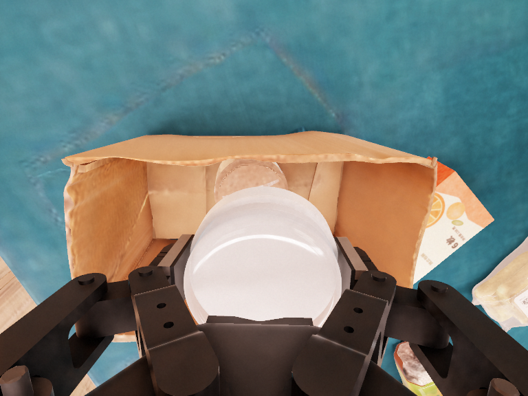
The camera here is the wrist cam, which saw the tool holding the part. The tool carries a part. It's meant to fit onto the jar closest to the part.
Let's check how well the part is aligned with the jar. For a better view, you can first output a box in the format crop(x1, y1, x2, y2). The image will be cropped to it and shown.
crop(90, 110, 370, 390)
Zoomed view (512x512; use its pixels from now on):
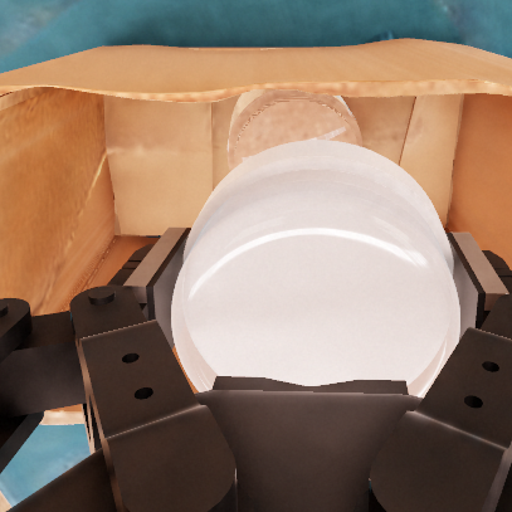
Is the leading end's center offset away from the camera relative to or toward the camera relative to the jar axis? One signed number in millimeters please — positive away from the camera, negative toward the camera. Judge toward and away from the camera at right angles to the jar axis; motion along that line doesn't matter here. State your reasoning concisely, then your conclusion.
Leading end at x=318, y=259, jar at x=298, y=163
Gap along the axis ≈ 110.1 mm
Pushed straight on, it lands at x=293, y=139
Its miss has a component of 25.0 px toward the camera
Scale that way ≈ 1.97 px/mm
Offset = 25.0 / 1.97 = 12.7 mm
Answer: -12.7
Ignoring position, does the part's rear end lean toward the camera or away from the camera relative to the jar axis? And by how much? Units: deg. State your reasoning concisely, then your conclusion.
If it were straight, the part would be seen about 31° from end-on
It's seen about 29° from end-on
Its rear end leans 31 - 29 = 2° toward the camera, so its leading end points away from the camera
Answer: Toward, 2°
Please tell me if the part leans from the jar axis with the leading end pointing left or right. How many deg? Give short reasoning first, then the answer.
Leading end at x=318, y=259
30 mm back along its center line: x=315, y=323
If it were straight, that would be at x=333, y=326
The difference has a component of 17.2 px left
At about 4.33 px/mm, that's 17.2 / 4.33 = 4.0 mm
Its rear end leans asin(4.0 / 30) = 8° that way, so its leading end points right
Answer: Right, 8°
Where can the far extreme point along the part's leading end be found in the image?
x=339, y=361
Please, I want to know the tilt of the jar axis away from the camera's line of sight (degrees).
21°
